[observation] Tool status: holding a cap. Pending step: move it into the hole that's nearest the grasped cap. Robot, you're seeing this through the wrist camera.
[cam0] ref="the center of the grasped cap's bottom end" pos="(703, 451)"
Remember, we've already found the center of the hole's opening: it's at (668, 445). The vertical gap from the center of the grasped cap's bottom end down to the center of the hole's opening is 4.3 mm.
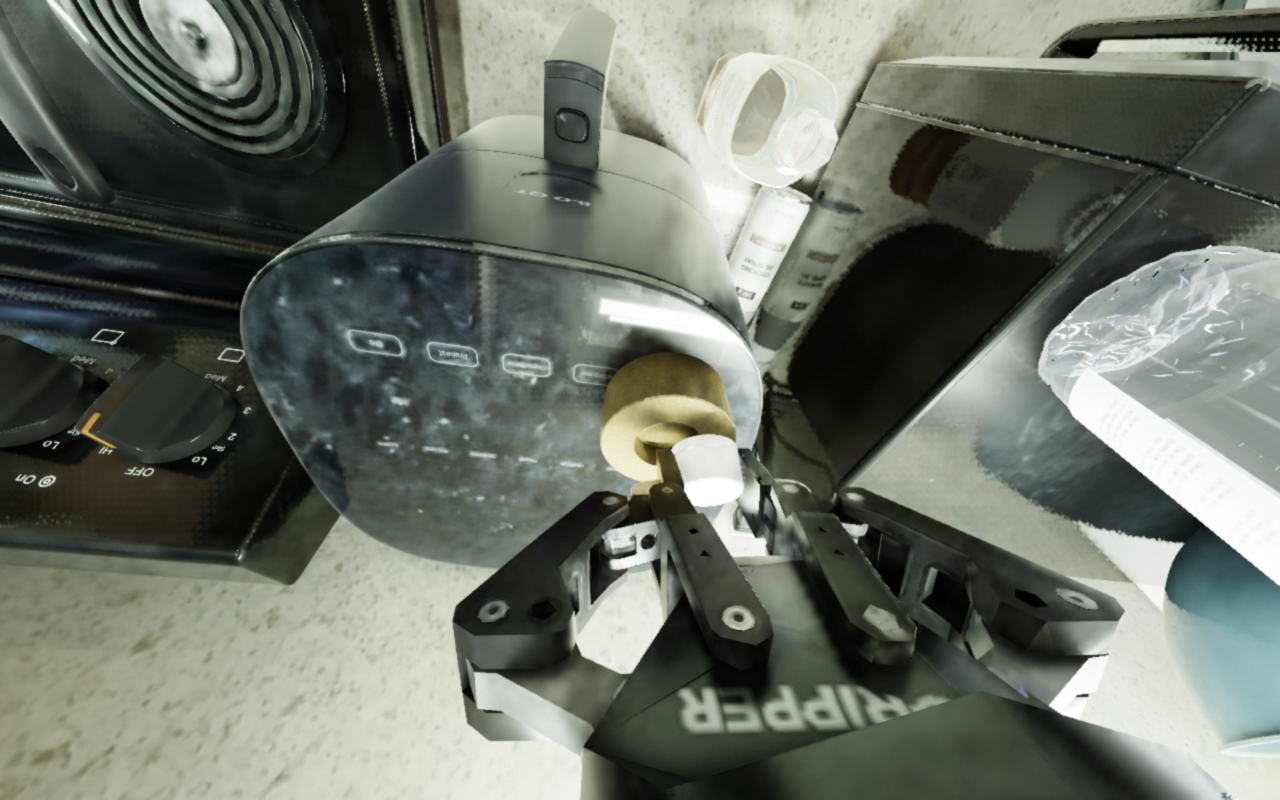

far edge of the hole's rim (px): (671, 466)
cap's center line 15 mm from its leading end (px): (707, 483)
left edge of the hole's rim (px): (634, 449)
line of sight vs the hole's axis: 50°
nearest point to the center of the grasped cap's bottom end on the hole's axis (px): (668, 453)
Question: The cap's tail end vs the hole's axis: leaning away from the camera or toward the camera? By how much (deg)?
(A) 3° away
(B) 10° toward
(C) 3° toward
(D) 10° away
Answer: D
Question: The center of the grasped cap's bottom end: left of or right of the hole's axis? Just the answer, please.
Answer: right
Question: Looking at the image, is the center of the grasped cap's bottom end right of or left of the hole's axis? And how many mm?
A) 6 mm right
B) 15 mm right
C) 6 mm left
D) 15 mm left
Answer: B
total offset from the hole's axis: 15 mm
